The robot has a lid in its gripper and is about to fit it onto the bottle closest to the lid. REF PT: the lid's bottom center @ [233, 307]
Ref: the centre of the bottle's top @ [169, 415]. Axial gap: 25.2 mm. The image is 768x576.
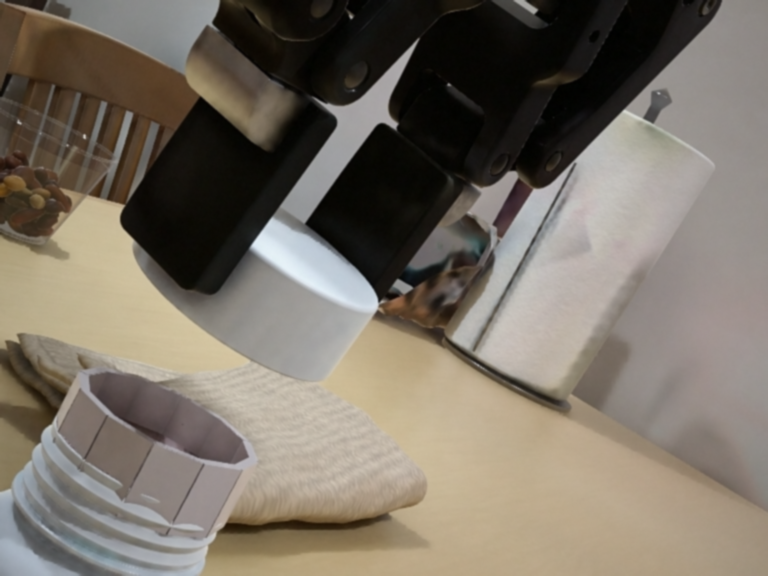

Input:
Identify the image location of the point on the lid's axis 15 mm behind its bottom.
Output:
[278, 244]

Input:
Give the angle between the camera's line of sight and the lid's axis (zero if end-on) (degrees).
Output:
74°

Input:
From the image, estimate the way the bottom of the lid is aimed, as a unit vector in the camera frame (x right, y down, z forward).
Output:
[-0.58, 0.79, 0.20]

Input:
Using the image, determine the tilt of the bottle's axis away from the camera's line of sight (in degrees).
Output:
74°

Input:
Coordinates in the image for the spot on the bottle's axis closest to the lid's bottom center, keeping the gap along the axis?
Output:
[229, 301]

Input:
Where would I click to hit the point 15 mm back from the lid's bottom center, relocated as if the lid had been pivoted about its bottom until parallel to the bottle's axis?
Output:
[270, 237]

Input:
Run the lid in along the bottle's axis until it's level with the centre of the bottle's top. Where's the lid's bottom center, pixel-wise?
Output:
[172, 423]

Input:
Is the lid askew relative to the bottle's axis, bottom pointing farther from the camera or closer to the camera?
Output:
farther

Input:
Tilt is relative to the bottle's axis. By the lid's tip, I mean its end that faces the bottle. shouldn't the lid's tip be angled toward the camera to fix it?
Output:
yes

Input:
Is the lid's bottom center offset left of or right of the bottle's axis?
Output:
right

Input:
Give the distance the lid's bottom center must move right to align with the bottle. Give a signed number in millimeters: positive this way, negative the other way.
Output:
-1.1

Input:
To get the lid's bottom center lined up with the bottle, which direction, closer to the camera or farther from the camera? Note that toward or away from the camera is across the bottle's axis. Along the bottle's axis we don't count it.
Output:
farther

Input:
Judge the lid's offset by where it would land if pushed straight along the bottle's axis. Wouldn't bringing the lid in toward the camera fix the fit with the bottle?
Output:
No
